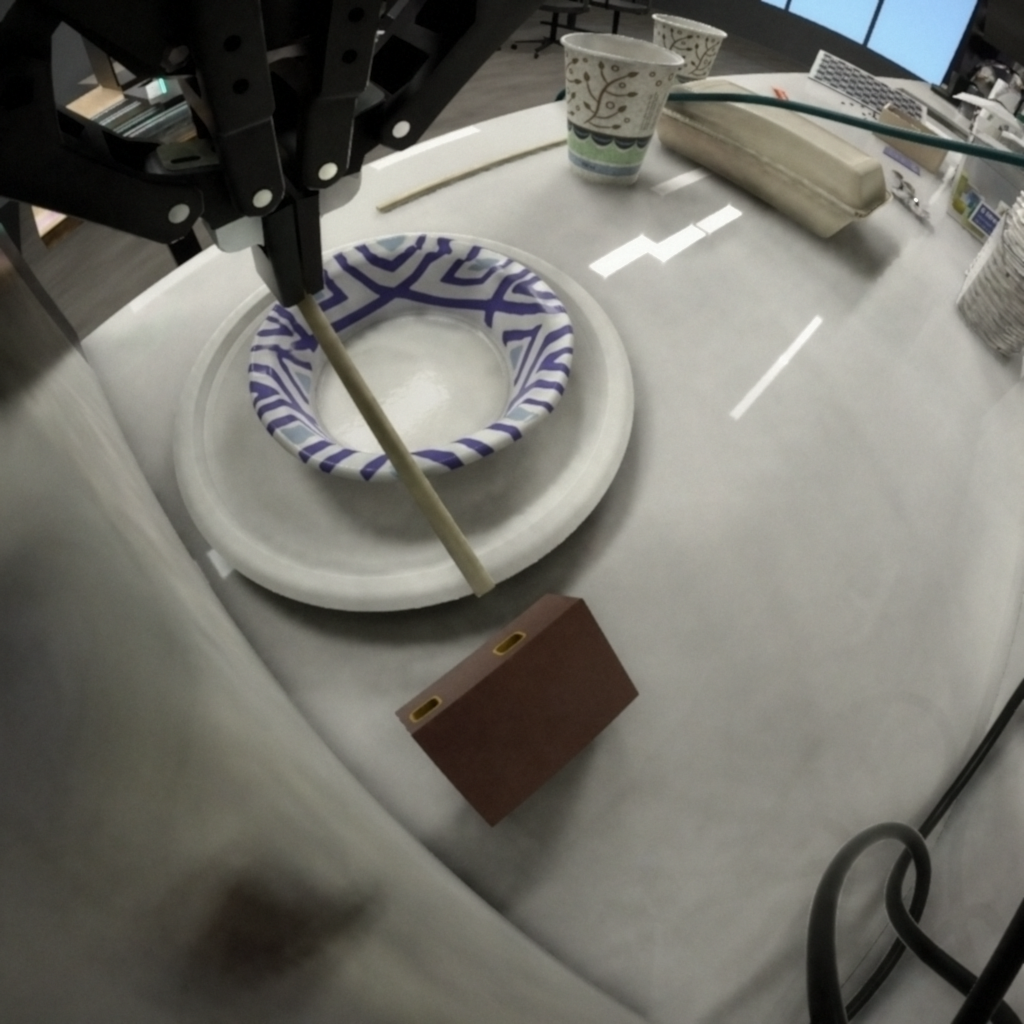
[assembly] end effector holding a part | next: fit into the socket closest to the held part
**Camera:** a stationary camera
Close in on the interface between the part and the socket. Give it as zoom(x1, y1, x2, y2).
zoom(390, 490, 560, 660)
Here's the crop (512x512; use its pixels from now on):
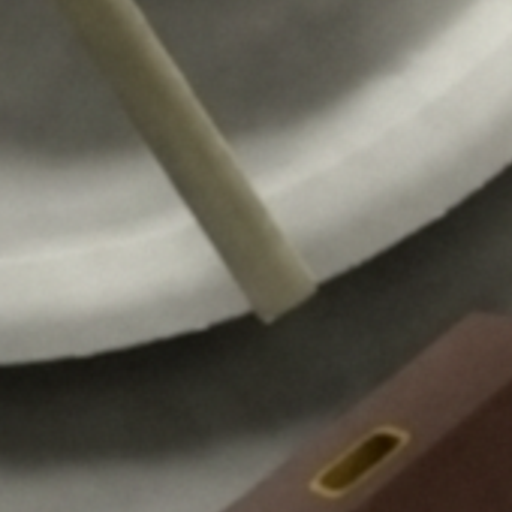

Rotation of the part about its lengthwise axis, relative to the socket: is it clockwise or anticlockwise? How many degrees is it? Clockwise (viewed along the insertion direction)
Clockwise, 23 degrees

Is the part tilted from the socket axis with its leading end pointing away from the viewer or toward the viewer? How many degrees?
0 degrees

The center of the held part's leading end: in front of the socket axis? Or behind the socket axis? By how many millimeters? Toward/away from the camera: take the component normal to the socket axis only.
Behind, 4.0 mm

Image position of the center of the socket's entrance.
(359, 461)

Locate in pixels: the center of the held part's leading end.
(290, 302)

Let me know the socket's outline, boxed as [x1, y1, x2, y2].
[318, 431, 401, 491]

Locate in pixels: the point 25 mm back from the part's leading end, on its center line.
(144, 81)

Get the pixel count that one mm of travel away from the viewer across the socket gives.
3.9

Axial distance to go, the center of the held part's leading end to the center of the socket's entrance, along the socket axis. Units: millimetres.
15.7 mm

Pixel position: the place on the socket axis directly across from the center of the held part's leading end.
(271, 328)

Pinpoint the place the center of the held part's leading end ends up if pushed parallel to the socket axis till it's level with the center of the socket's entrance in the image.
(375, 432)
